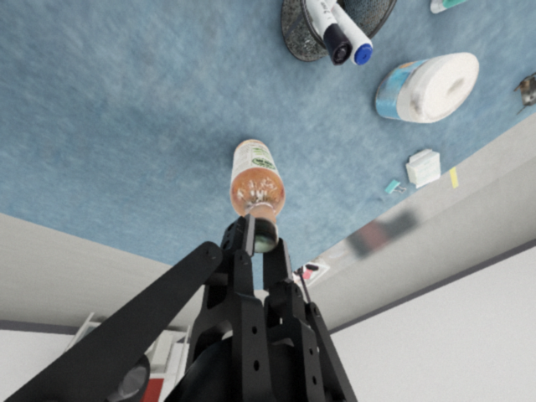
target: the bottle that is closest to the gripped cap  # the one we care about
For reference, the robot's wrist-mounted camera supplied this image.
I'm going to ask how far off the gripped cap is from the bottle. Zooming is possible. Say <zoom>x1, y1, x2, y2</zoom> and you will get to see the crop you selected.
<zoom>200, 160, 300, 260</zoom>
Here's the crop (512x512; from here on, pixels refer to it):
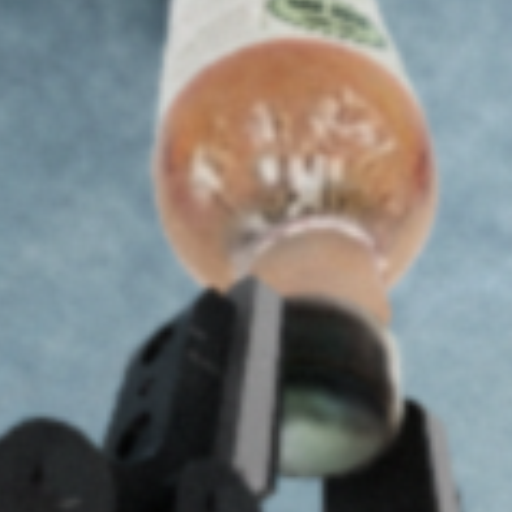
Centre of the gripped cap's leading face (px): (309, 356)
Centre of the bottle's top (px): (320, 322)
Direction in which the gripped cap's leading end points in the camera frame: [0.01, -0.59, 0.80]
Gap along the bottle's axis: 1.15 cm
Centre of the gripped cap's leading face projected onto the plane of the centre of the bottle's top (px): (303, 311)
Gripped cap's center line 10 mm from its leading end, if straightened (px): (315, 402)

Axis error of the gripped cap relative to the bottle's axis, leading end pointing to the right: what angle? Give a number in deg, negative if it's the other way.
9

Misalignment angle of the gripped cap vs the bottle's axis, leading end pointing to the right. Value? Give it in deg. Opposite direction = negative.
9

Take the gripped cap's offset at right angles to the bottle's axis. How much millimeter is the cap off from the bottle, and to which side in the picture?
2.7 mm to the left

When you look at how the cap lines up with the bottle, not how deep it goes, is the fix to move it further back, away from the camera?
Yes

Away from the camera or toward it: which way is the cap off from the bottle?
toward
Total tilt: 9 degrees
